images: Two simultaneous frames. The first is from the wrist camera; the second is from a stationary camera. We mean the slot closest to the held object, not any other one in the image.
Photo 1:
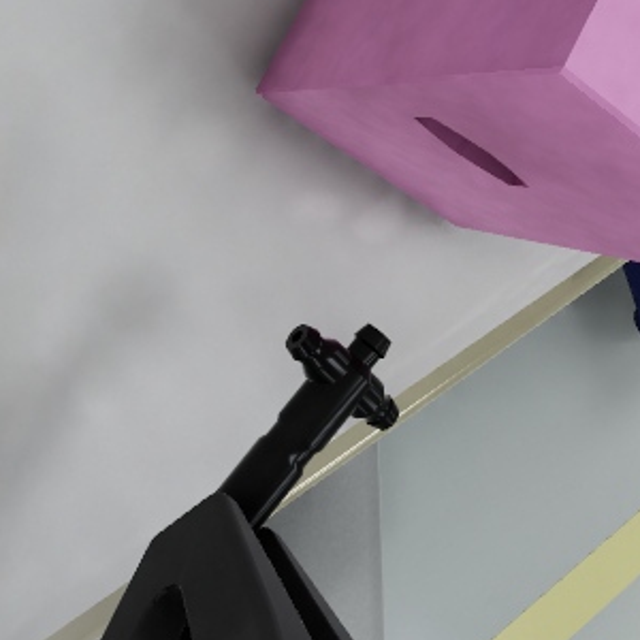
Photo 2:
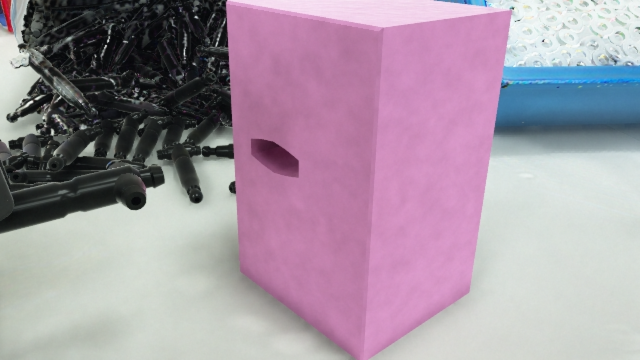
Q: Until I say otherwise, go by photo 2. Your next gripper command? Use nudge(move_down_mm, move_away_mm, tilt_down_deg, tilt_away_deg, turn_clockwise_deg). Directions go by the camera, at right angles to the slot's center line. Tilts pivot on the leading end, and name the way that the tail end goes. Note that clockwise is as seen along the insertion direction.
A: nudge(3.7, -0.4, 2, -11, 0)
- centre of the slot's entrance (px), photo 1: (471, 152)
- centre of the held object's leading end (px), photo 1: (379, 332)
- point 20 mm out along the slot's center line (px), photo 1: (415, 261)
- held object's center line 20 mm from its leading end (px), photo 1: (295, 437)
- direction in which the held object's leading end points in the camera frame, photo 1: [0.65, -0.75, 0.14]
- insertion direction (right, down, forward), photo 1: [0.48, -0.87, 0.13]
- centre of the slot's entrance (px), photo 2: (273, 157)
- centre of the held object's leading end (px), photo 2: (161, 174)
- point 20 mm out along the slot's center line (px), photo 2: (212, 175)
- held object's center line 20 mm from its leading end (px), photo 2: (75, 195)
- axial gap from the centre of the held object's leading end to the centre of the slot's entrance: 32.7 mm
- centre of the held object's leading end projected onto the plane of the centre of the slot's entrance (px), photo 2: (269, 144)
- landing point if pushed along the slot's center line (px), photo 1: (475, 147)

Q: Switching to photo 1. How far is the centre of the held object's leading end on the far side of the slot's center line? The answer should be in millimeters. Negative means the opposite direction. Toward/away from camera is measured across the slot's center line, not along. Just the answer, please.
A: -3.7

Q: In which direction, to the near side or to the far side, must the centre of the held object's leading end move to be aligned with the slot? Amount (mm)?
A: 3.7 mm to the far side
